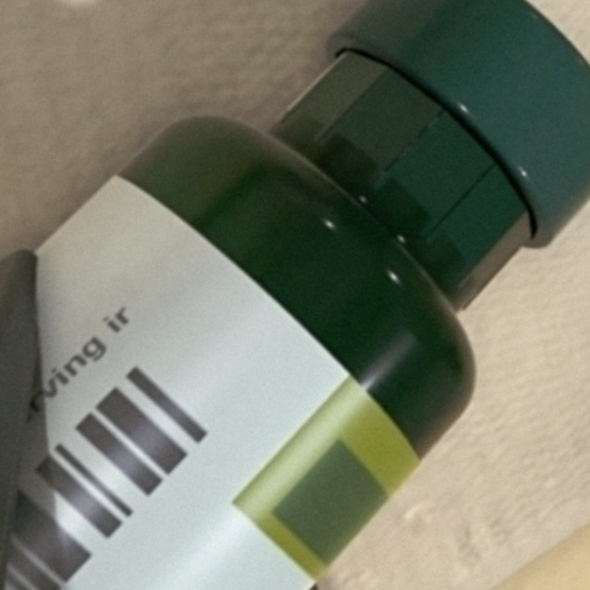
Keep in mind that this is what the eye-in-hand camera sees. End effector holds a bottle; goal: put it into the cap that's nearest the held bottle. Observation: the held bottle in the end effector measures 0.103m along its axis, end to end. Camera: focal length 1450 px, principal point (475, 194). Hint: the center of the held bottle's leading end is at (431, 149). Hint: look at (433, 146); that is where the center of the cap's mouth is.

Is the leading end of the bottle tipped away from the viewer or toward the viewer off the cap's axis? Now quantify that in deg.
Away, 1 deg
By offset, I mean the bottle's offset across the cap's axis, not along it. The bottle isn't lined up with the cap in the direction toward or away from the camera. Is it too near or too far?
Too near
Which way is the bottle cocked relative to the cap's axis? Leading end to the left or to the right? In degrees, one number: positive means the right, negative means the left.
0
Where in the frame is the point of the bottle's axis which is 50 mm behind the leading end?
(146, 448)
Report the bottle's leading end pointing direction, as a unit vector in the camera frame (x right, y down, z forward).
[0.66, -0.71, 0.26]
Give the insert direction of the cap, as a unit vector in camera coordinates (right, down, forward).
[0.66, -0.71, 0.25]
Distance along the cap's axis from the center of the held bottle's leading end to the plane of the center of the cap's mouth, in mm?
1.1 mm
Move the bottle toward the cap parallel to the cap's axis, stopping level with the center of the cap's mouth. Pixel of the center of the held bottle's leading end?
(437, 142)
